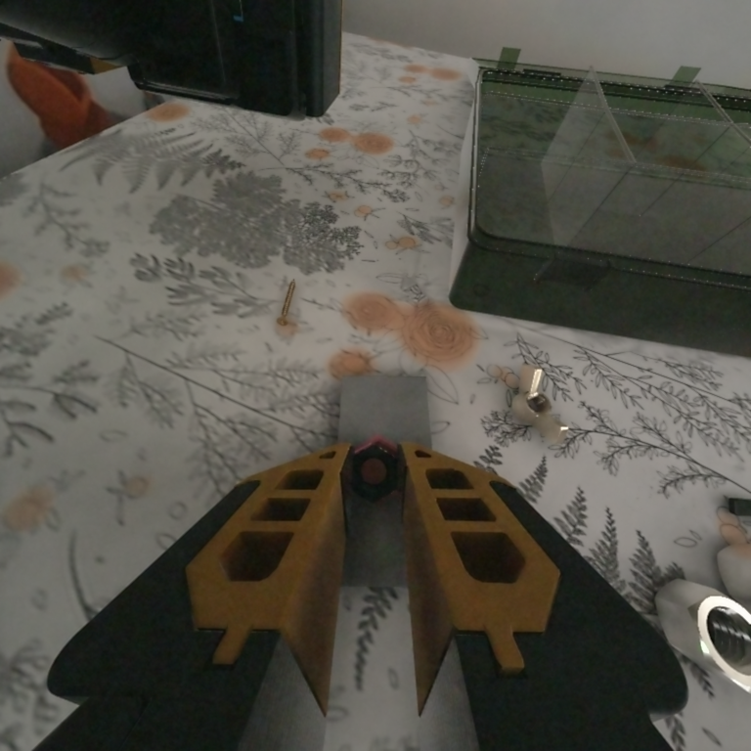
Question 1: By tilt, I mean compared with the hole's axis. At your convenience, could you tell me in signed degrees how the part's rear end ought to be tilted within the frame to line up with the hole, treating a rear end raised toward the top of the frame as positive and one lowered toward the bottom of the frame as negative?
+10°
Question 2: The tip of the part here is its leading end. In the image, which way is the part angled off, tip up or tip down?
Tip up
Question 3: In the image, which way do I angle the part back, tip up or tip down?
Tip down
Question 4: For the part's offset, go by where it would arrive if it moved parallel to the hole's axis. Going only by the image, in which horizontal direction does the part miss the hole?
Leftward
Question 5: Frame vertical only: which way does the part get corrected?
Toward the top
